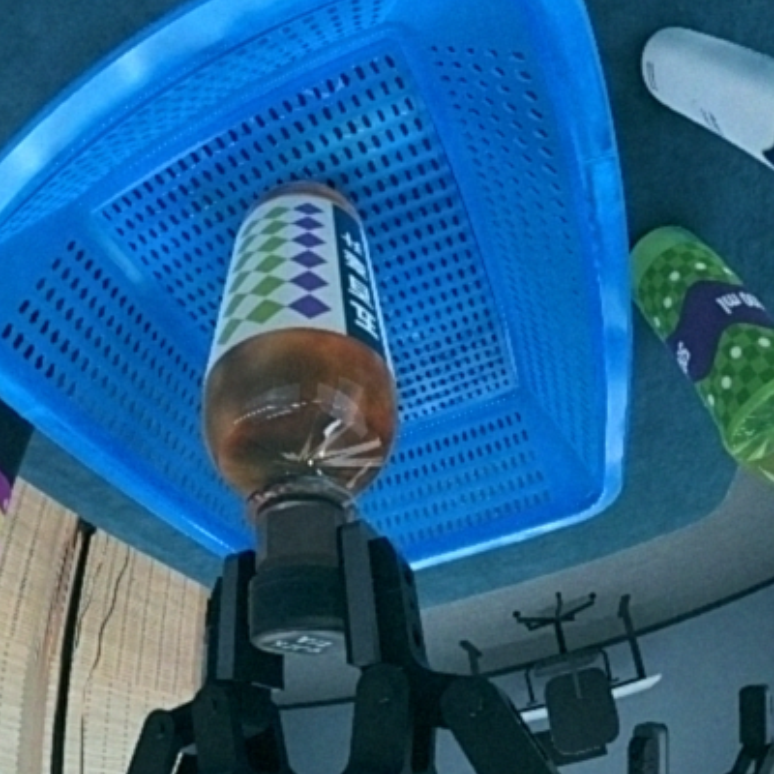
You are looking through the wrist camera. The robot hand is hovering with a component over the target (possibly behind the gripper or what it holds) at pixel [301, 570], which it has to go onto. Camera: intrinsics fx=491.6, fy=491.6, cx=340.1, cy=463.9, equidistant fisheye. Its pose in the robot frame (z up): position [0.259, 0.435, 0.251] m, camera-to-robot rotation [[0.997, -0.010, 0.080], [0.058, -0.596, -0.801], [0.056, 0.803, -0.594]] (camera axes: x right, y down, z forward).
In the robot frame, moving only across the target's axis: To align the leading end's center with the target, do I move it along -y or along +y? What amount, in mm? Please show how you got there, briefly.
Move right ≈ -0.8 mm, along [1.00, 0.00, 0.00]
Move farther from the camera ≈ -3.3 mm, along [0.00, -1.00, 0.00]
y: -0.8 × 0.0 + -3.3 × -1.0 = 3.3 mm
Answer: +y, 3.3 mm
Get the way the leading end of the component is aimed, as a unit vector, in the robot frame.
[0.00, 0.02, -1.00]
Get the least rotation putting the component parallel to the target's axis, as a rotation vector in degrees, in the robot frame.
[-1, 0, 0]
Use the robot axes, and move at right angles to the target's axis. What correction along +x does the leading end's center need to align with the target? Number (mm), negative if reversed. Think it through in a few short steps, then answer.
Move right ≈ -0.8 mm, along [1.00, 0.00, 0.00]
Move farther from the camera ≈ -3.3 mm, along [0.00, -1.00, 0.00]
x: -0.8 × 1.0 + -3.3 × 0.0 = -0.8 mm
Answer: -0.8
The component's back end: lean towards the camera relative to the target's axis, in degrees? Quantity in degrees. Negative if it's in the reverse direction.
-1
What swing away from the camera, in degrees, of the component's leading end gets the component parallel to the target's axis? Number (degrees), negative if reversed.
+1
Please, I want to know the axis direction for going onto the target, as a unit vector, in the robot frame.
[0.00, 0.00, -1.00]
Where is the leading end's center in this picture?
(305, 585)
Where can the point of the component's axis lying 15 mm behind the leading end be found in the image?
(306, 639)
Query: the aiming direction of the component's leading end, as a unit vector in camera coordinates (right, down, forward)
[-0.06, -0.82, 0.57]
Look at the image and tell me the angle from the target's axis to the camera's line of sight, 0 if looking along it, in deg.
66°
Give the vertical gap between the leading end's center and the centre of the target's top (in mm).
3.0 mm
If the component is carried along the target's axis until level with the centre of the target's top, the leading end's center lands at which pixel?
(304, 575)
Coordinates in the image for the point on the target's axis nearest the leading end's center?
(302, 580)
